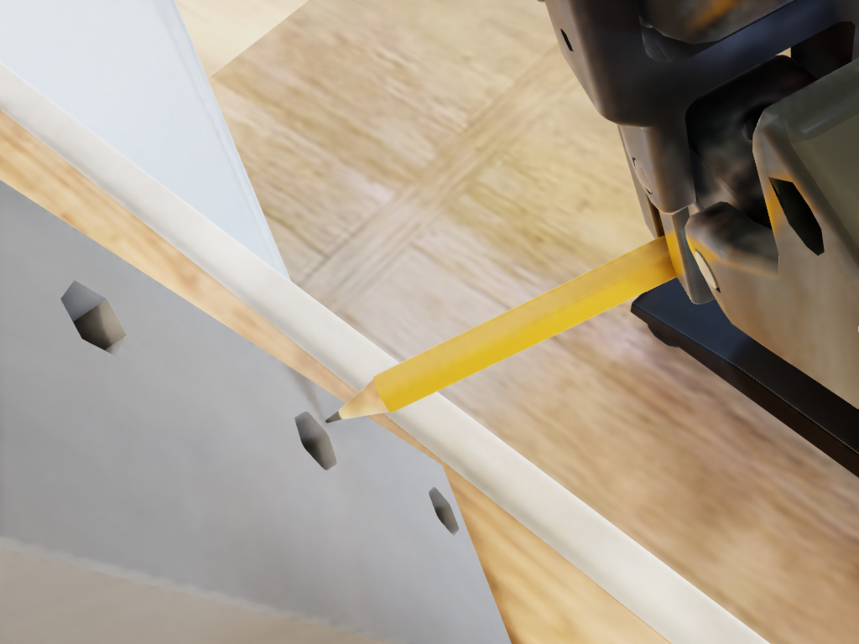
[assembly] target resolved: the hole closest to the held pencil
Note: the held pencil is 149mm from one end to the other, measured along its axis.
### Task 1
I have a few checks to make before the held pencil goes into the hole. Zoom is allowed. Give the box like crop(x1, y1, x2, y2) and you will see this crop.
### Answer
crop(300, 300, 510, 510)
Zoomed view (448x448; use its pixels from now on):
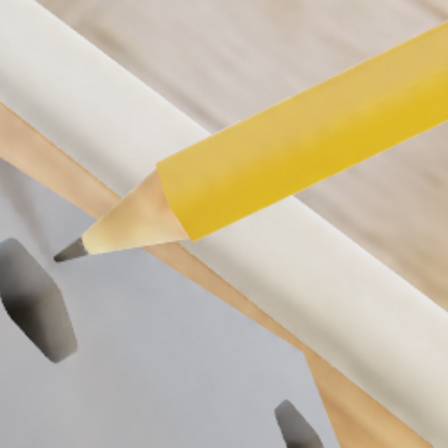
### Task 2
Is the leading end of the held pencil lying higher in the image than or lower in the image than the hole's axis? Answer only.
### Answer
higher
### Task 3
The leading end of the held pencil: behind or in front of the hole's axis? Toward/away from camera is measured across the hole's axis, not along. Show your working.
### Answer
Leading end at (54, 260), hole at (33, 299)
Gap along the axis ≈ 0.3 mm
Pushed straight in, it lands at (51, 261)
Its miss has a component of 34.7 px away from the viewer
Scale that way ≈ 4.51 px/mm
Offset = 34.7 / 4.51 = 7.7 mm
Answer: behind
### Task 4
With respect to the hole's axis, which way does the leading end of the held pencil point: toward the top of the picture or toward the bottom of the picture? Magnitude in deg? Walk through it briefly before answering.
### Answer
Leading end at (54, 260)
30 mm back along its center line: (374, 105)
If it were straight, that would be at (356, 79)
The difference has a component of 31.9 px toward the bottom of the picture
At about 12.3 px/mm, that's 31.9 / 12.3 = 2.6 mm
Its tail end leans asin(2.6 / 30) = 5° that way, so its leading end points toward the top of the picture
Answer: 5 deg up
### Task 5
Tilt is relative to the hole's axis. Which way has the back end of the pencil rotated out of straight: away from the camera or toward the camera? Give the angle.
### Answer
Away from the camera, 4°
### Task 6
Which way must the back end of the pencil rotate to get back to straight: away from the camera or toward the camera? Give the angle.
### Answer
Toward the camera, 4°
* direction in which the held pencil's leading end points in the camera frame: [-0.89, 0.44, 0.14]
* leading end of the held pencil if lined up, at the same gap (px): (36, 297)
